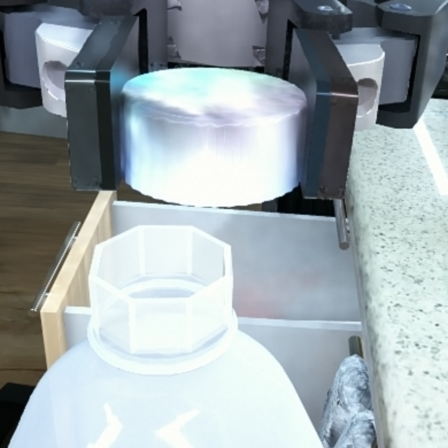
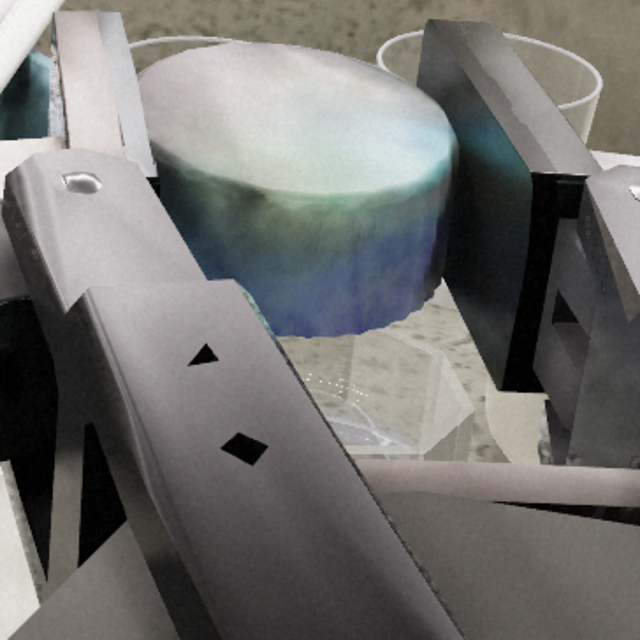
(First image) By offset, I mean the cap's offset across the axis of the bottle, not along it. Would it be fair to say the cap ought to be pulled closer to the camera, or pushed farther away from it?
pulled
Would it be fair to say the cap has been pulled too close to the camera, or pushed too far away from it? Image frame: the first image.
pushed
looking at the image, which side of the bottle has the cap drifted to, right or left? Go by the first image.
right
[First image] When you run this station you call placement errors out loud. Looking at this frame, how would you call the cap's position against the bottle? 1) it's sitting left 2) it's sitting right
2
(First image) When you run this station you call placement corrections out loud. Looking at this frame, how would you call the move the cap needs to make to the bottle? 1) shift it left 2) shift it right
1
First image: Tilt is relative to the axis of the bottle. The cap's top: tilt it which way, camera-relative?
Toward the camera.
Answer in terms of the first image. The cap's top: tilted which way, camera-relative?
Away from the camera.
